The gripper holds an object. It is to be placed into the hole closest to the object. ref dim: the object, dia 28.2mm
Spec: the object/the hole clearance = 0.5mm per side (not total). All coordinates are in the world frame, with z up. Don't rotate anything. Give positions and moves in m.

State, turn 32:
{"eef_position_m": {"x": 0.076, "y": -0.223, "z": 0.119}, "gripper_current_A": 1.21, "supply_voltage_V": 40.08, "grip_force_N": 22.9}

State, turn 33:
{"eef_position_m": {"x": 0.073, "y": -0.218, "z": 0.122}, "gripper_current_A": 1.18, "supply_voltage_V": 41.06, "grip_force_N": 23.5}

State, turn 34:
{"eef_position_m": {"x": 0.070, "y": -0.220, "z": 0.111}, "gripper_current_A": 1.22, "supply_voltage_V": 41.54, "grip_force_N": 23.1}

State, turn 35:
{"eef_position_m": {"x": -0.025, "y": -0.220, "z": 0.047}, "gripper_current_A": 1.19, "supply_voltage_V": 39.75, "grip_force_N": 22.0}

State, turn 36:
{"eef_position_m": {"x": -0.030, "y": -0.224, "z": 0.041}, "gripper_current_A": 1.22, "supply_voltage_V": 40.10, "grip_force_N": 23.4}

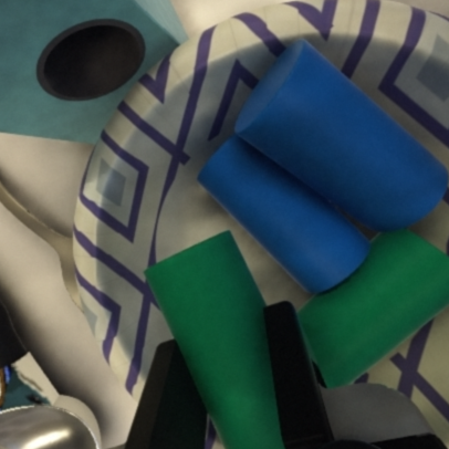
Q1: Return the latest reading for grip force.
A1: 23.4 N

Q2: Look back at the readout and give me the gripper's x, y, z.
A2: {"x": -0.030, "y": -0.224, "z": 0.041}

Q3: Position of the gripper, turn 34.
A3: {"x": 0.070, "y": -0.220, "z": 0.111}
